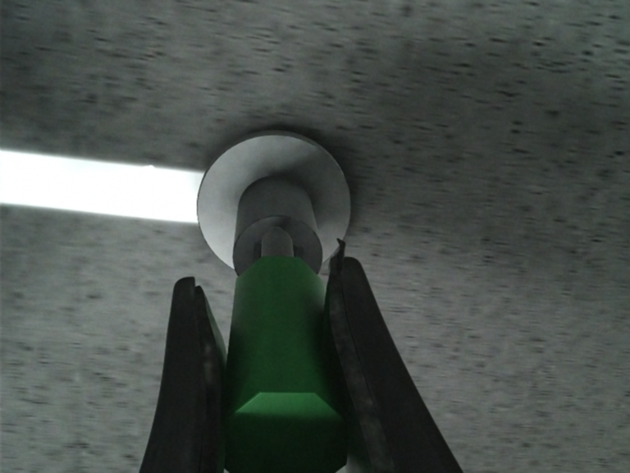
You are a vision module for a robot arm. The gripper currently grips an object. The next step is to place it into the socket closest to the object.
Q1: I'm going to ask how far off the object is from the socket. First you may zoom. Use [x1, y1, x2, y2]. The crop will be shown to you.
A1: [200, 110, 360, 270]
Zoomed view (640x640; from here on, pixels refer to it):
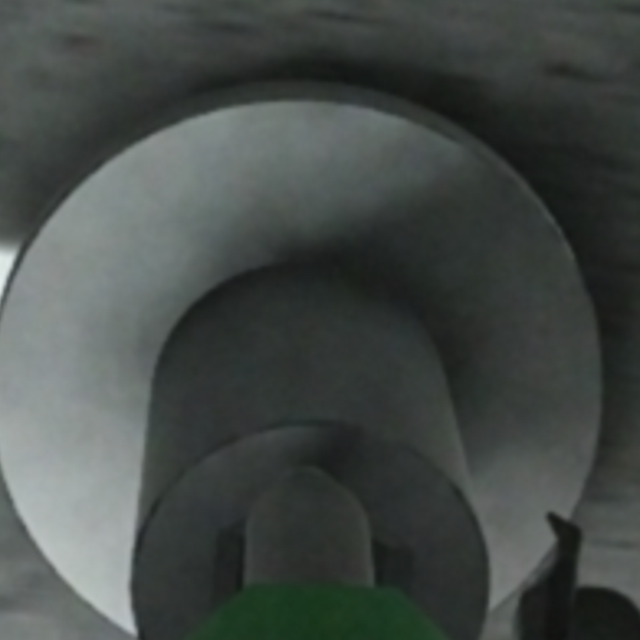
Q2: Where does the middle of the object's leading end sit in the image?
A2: (305, 488)
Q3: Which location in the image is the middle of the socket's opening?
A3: (311, 591)
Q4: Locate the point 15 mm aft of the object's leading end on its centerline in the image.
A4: (309, 591)
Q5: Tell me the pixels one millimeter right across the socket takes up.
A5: 16.5
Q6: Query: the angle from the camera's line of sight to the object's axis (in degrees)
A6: 21
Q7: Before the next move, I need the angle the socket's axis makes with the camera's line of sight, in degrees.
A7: 24
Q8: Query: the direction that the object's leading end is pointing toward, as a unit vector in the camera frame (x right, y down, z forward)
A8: [-0.08, -0.37, 0.93]
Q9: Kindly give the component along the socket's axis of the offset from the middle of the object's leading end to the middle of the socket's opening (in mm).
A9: 0.9
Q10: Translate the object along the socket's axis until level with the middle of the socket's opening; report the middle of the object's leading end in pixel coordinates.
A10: (305, 483)
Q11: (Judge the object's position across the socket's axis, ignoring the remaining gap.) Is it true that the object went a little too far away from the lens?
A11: No
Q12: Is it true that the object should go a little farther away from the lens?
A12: Yes
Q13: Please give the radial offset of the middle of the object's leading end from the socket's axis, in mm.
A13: 7.1
